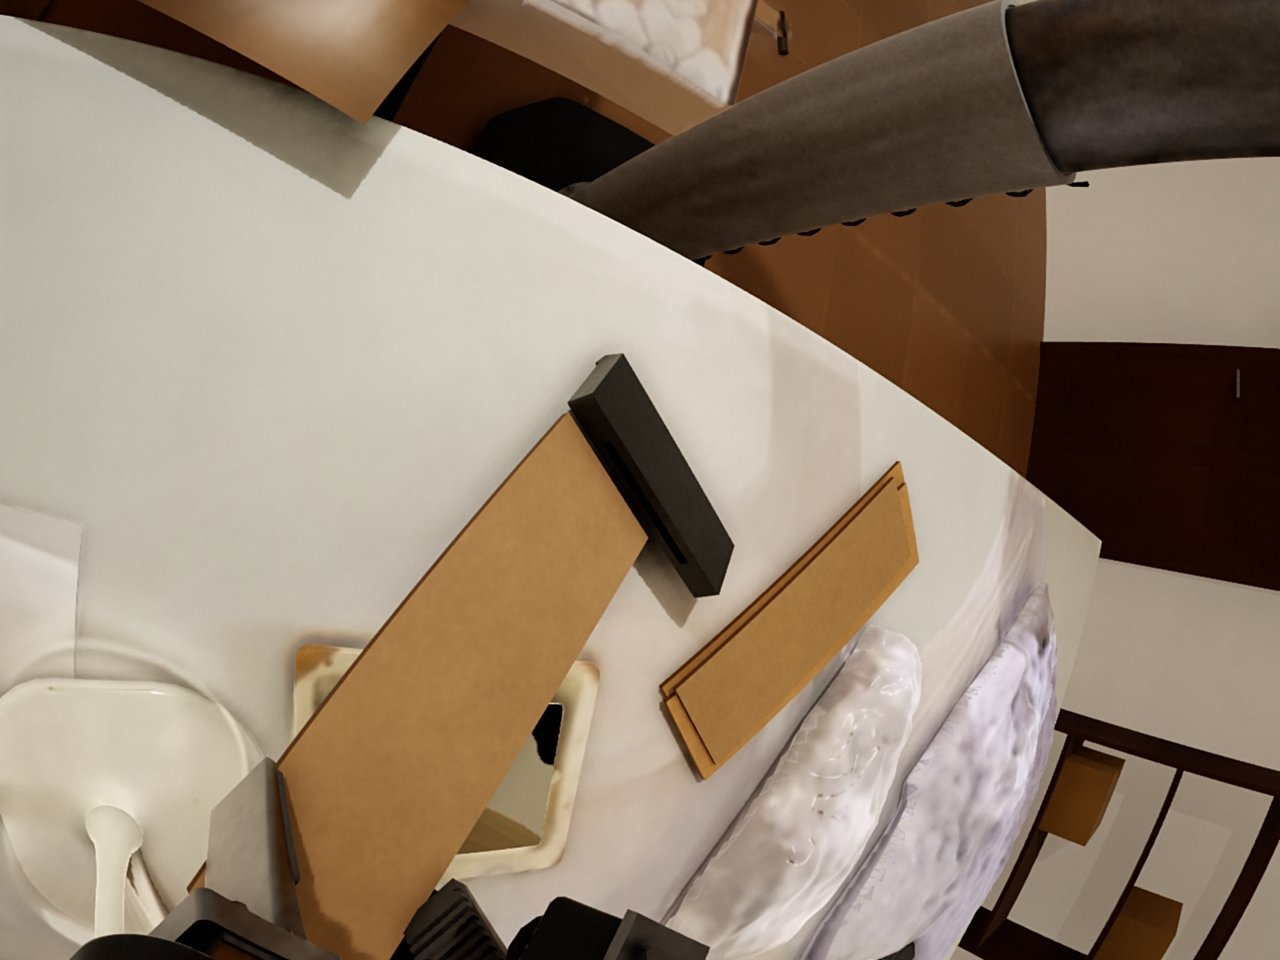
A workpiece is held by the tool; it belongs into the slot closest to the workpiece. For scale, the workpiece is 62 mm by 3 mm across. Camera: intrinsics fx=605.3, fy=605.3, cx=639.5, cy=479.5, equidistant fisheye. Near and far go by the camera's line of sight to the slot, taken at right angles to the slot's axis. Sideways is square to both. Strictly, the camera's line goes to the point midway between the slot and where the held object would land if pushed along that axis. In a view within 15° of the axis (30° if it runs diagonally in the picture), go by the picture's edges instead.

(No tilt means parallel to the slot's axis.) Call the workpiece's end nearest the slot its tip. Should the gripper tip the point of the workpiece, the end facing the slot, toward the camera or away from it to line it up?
Away from it
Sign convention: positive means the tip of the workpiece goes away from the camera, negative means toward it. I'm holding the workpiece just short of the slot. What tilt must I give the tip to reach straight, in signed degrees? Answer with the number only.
5
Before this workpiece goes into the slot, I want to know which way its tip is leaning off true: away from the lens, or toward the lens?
Toward the lens
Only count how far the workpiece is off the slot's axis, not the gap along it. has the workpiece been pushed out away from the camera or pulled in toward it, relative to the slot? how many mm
pulled in toward the camera, 3.7 mm
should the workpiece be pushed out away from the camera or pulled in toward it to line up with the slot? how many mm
pushed out away from the camera, 3.7 mm
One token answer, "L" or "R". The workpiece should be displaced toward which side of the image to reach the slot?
R
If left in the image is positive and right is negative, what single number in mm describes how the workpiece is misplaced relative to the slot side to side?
+18.4 mm
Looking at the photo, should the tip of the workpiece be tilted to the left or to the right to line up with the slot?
To the left.
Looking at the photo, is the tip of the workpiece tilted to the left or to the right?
To the right.
